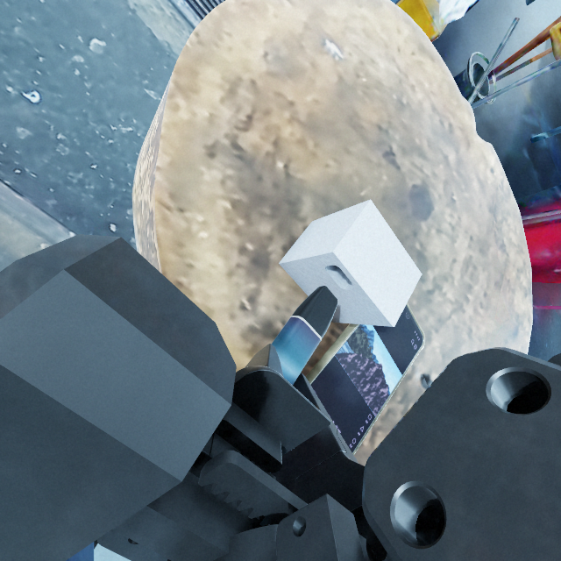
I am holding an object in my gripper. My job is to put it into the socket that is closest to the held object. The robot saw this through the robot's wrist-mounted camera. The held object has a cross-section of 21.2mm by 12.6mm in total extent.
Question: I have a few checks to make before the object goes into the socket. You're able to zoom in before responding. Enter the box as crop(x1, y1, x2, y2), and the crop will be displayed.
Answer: crop(240, 260, 380, 400)
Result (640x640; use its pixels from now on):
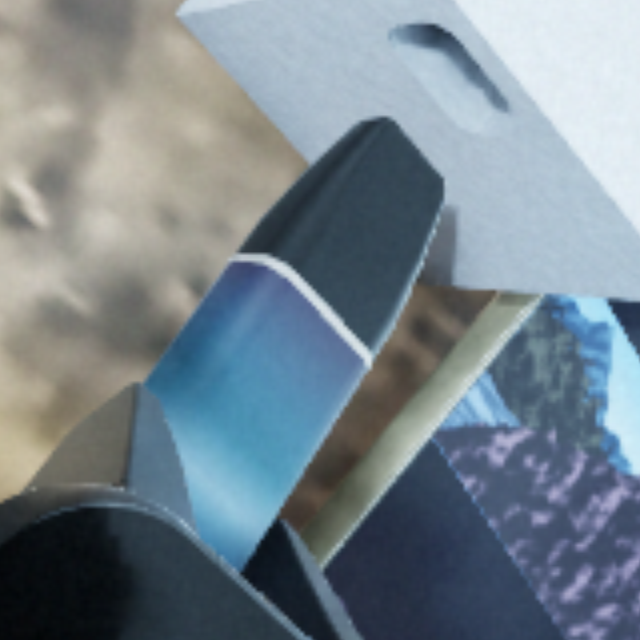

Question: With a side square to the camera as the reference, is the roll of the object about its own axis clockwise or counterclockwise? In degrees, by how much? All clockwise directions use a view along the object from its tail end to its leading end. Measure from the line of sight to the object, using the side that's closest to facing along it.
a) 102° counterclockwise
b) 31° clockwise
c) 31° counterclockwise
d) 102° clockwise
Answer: b

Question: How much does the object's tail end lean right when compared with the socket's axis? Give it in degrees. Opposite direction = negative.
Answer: 0

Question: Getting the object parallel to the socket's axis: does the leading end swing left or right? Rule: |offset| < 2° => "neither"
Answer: neither

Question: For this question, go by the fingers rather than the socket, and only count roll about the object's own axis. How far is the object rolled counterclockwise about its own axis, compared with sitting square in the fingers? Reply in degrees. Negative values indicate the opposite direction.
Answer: -1

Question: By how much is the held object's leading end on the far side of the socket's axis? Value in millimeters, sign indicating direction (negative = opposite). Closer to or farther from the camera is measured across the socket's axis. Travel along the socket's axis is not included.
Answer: -2.4

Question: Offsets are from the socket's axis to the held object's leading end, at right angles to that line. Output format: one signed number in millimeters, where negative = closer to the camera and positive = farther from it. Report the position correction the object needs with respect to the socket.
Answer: 2.4

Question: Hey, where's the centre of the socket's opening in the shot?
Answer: (454, 80)

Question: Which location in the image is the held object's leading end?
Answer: (408, 151)

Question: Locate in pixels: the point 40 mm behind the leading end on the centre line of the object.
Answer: (244, 396)

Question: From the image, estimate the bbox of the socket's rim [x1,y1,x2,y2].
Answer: [388, 22, 521, 135]

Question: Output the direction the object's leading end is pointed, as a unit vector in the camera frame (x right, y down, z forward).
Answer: [0.56, -0.71, 0.42]

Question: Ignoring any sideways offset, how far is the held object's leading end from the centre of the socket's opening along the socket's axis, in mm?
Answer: 14.2 mm

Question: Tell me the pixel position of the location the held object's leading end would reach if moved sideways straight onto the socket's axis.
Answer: (403, 157)

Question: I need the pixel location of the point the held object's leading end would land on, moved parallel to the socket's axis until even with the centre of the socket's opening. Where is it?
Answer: (460, 73)
